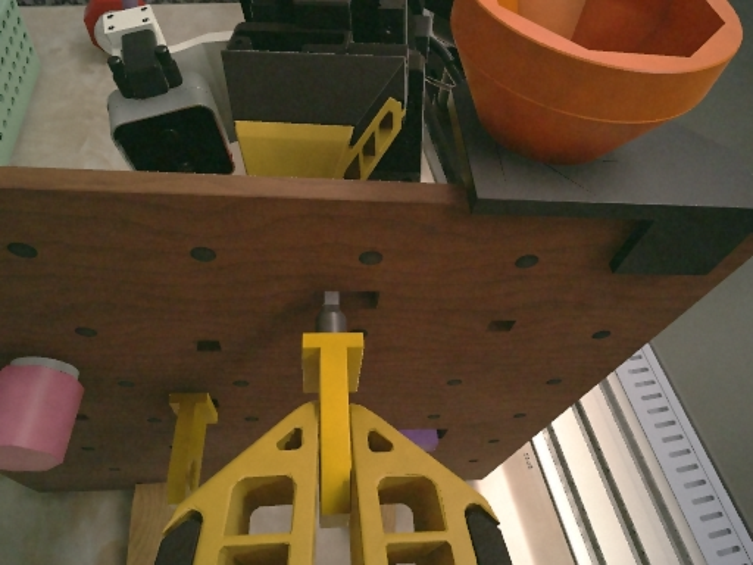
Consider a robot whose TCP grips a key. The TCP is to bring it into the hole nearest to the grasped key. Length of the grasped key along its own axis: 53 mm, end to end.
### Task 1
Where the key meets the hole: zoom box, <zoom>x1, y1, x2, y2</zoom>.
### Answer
<zoom>110, 100, 500, 490</zoom>
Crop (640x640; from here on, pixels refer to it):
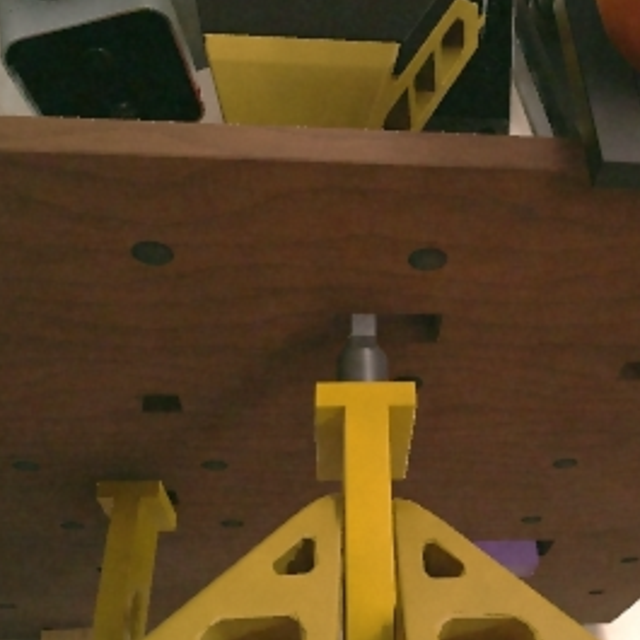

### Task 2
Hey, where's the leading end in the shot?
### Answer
(361, 341)

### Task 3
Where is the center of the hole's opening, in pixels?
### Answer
(387, 327)

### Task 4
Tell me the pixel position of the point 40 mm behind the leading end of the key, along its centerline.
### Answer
(366, 588)

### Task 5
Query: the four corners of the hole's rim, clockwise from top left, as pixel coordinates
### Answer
(333, 313), (442, 314), (436, 341), (333, 340)

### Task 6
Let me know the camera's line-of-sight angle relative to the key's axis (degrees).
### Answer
56°

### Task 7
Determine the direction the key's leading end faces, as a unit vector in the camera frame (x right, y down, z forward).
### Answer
[-0.07, -0.80, 0.60]

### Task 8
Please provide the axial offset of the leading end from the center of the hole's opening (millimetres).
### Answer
4.6 mm

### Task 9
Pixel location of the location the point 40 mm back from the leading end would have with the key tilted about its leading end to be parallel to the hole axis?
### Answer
(361, 594)

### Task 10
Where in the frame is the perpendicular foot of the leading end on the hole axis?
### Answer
(387, 351)

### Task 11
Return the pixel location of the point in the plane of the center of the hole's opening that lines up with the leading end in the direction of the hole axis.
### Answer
(361, 317)

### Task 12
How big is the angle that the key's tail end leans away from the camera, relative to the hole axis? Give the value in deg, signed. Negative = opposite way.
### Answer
-4

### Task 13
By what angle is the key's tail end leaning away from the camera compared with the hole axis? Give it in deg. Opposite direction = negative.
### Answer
-4

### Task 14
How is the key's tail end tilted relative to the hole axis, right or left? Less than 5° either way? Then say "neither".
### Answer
neither

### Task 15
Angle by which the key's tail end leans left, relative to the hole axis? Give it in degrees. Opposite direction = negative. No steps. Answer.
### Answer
-1

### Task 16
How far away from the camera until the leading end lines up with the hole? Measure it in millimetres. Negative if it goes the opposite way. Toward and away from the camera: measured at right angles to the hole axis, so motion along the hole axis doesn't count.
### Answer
3.3

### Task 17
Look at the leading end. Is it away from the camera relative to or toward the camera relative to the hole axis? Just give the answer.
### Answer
toward
